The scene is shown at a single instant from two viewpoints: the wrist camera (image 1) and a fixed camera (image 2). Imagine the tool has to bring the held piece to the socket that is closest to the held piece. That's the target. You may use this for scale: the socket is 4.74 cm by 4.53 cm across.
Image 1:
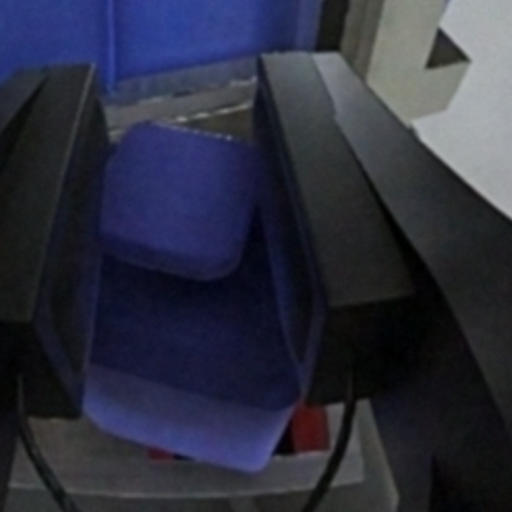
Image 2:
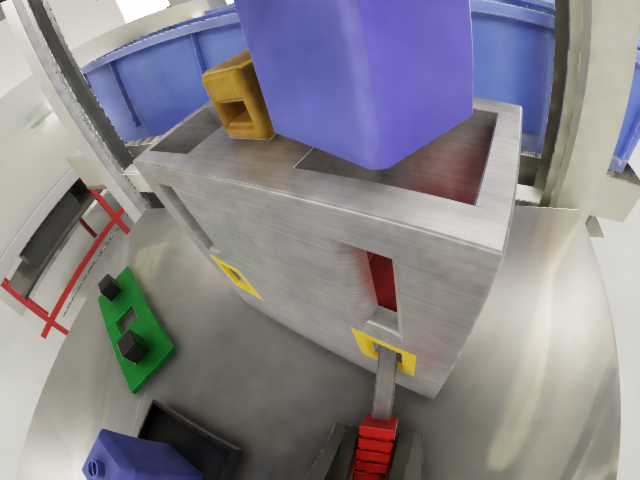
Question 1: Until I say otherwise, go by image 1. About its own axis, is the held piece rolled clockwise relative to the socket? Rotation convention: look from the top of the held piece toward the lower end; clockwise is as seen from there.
Yes
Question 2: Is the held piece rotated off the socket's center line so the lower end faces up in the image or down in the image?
Down
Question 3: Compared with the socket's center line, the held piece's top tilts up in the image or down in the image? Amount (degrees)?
Up, 5°
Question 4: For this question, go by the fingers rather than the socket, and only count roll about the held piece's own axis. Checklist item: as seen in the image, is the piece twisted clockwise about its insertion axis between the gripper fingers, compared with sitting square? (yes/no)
Yes
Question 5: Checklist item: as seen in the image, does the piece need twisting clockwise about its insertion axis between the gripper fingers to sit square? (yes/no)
No
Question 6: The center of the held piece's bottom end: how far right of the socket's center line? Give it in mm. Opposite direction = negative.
-10
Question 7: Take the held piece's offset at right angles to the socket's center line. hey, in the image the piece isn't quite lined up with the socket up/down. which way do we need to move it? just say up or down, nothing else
up
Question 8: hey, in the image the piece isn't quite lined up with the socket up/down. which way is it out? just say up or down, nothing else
down
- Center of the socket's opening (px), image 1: [235, 380]
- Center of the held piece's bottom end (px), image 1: [199, 381]
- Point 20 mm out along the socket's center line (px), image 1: [236, 363]
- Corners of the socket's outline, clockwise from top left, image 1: [149, 308], [311, 300], [330, 450], [148, 460]
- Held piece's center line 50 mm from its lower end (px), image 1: [189, 303]
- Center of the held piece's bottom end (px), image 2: [371, 118]
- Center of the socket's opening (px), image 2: [405, 133]
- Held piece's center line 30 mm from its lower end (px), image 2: [354, 14]
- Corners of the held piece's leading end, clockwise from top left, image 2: [270, 132], [367, 89], [477, 113], [379, 175]
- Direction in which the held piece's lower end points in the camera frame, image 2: [0.21, 0.70, 0.68]
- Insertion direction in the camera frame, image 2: [0.26, 0.64, 0.72]
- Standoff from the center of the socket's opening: 4 mm
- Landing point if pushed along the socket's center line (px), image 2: [374, 131]
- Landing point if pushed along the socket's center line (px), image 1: [200, 384]
